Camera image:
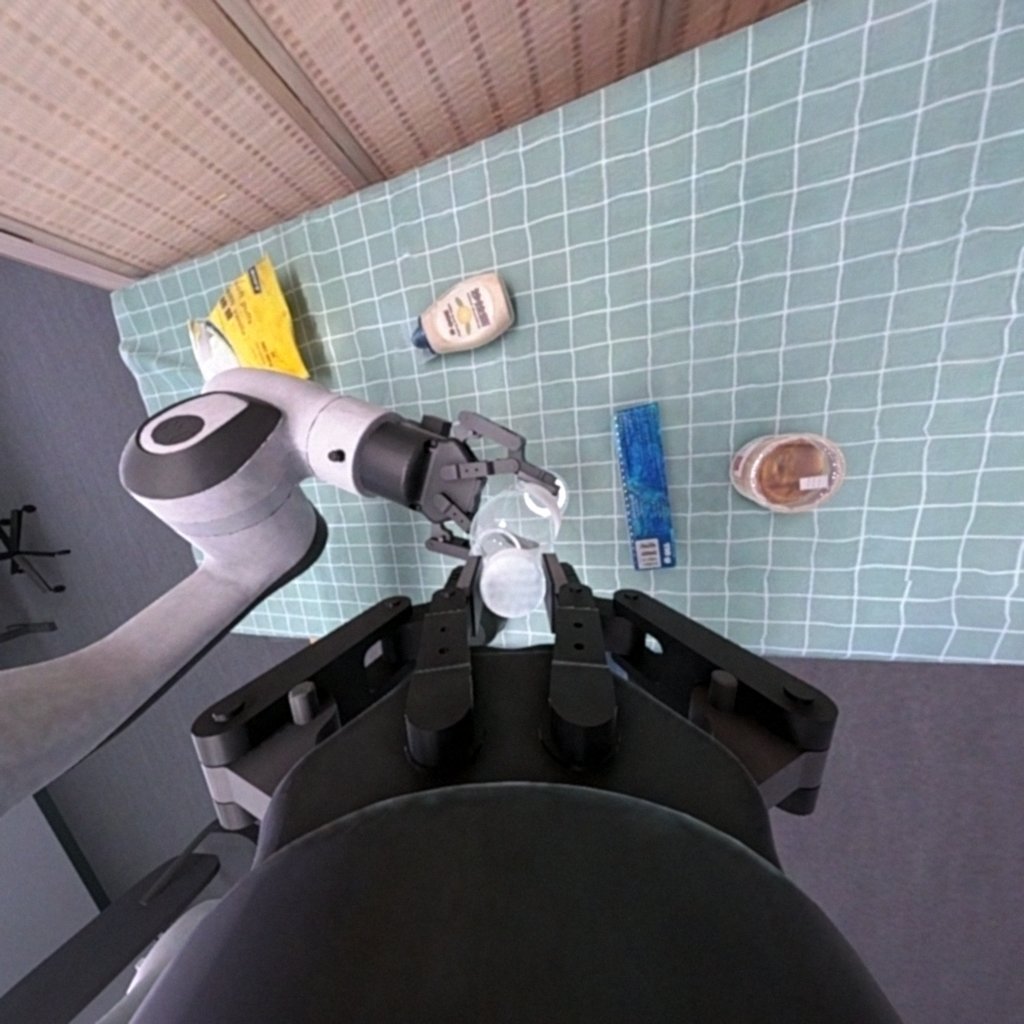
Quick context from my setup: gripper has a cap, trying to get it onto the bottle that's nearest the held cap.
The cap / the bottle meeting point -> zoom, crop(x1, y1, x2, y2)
crop(410, 490, 620, 700)
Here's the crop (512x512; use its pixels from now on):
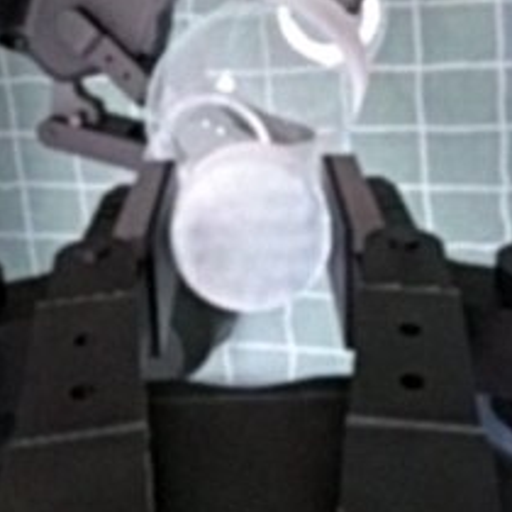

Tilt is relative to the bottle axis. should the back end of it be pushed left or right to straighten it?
left

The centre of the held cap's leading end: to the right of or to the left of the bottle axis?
Right

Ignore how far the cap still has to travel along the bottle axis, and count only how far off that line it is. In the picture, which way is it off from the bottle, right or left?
right

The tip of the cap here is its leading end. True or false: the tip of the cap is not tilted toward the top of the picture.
True

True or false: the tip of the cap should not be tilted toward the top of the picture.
False

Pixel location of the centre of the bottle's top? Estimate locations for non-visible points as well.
(195, 173)

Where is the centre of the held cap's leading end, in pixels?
(250, 212)

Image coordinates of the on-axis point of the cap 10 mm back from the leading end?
(250, 231)

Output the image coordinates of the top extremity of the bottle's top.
(194, 120)

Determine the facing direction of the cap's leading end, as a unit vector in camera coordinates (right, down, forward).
[-0.01, -0.15, 0.99]

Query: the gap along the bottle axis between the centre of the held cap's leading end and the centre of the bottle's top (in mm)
19.4

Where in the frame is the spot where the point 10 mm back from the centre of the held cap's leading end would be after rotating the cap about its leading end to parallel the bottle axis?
(237, 234)

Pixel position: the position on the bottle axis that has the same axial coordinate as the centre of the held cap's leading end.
(166, 208)
